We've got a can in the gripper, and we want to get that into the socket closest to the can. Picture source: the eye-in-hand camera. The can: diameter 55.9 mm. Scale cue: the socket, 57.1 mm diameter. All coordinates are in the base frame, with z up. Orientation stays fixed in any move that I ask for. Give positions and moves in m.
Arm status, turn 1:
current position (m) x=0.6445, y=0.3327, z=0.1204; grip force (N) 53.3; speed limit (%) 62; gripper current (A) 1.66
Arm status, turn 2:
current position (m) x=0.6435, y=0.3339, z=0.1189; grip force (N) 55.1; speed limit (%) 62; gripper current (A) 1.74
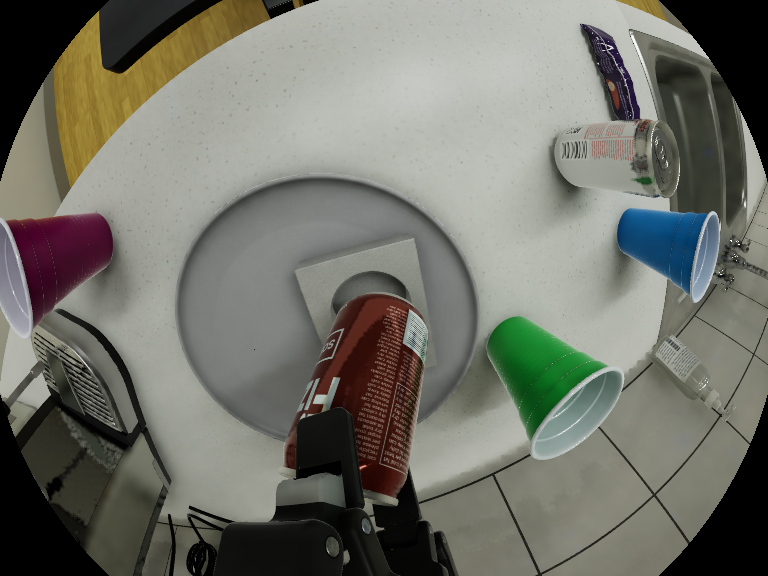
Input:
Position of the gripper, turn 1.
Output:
x=0.6445, y=0.3327, z=0.1204
